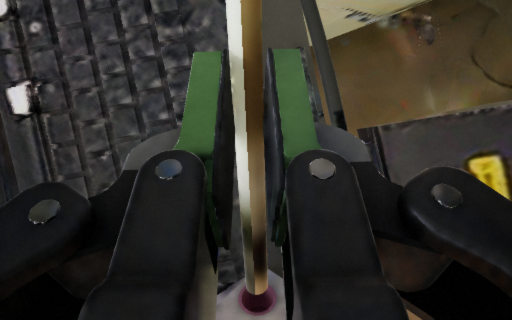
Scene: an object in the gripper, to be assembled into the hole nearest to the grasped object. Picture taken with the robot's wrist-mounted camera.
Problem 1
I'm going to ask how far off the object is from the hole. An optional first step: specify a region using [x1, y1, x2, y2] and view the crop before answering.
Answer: [190, 190, 320, 320]
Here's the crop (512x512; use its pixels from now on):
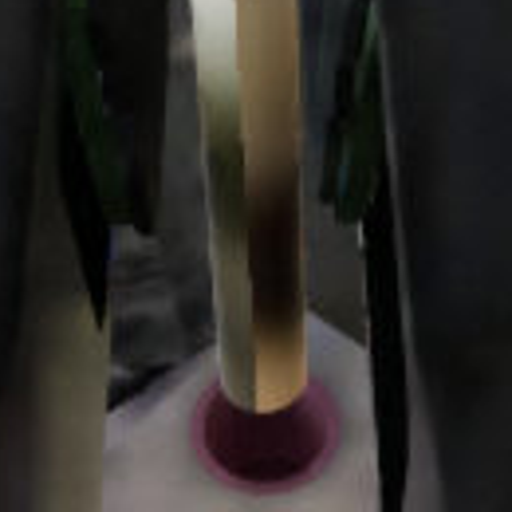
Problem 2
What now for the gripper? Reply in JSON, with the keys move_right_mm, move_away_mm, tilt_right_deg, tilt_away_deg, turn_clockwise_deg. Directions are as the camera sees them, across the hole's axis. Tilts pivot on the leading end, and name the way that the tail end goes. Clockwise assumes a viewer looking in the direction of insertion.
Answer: {"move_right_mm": -0.2, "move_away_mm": 0.0, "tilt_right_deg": -1, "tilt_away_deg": -2, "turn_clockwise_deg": 0}
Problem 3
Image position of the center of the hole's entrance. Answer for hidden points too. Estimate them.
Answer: (265, 425)
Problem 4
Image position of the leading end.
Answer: (263, 376)
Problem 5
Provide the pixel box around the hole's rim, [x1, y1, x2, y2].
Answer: [202, 372, 328, 482]
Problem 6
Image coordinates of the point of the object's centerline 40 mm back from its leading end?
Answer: (248, 63)
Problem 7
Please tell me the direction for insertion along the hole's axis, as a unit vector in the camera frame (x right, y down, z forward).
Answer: [0.04, 0.85, 0.52]
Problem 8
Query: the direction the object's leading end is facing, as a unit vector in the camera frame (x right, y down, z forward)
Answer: [0.03, 0.87, 0.50]
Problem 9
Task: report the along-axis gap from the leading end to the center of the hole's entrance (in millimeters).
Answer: 7.8 mm
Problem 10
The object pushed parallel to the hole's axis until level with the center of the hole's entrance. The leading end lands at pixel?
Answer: (266, 424)
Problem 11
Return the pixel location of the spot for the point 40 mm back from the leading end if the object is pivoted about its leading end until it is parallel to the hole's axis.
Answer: (243, 71)
